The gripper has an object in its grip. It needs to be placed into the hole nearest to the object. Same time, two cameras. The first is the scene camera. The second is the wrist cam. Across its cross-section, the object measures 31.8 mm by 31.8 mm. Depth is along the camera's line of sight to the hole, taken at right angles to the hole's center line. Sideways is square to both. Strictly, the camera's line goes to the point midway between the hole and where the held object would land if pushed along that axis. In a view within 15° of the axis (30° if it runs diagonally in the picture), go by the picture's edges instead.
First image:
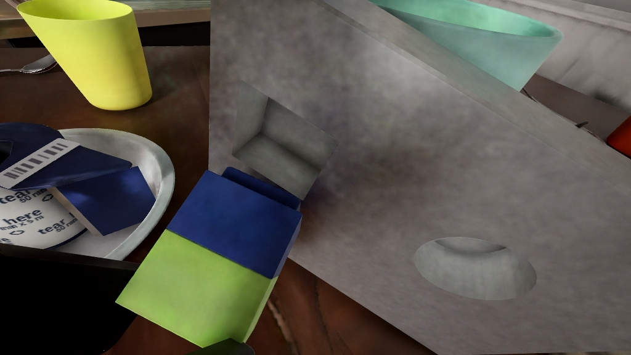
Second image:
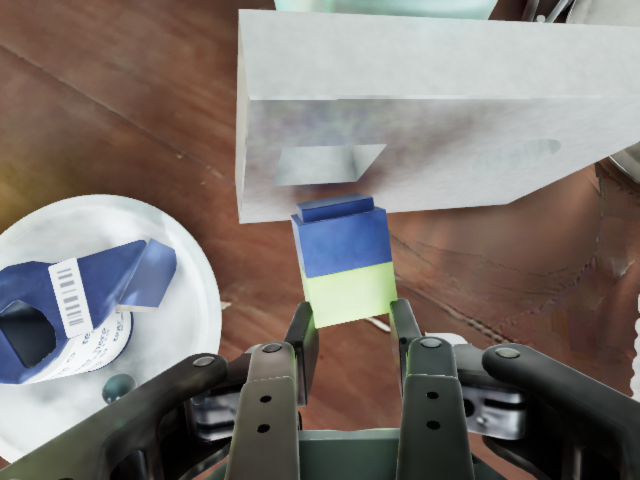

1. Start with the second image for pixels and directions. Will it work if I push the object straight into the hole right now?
Not yet. Swing the object's back end 23° towards the camera, pivoting on its leading end. Twist it 7° clockwise, as seen from its back end. Move the object 0.9 mm left and 14.2 mm towards the camera. Then guide it straight in.

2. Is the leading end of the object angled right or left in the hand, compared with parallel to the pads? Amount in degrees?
Left, 5°

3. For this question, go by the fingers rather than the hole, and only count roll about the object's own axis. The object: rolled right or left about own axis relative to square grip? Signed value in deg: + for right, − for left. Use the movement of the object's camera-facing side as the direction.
14

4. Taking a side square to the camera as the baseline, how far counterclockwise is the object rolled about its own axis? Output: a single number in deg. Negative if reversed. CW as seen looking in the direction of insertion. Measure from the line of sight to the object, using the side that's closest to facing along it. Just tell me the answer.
-9
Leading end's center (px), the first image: (267, 193)
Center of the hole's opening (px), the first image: (276, 149)
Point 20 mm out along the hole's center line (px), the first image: (240, 185)
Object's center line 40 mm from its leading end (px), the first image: (203, 308)
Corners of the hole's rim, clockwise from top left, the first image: (241, 79), (339, 140), (302, 200), (231, 155)
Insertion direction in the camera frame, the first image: [0.41, -0.61, 0.68]
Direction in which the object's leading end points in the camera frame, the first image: [0.40, -0.84, 0.36]
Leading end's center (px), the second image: (332, 200)
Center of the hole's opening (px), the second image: (325, 166)
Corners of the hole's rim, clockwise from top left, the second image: (283, 147), (387, 144), (356, 181), (272, 186)
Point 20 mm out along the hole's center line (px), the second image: (332, 221)
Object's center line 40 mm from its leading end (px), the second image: (347, 298)
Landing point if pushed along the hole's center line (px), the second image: (329, 179)
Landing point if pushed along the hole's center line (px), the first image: (279, 178)
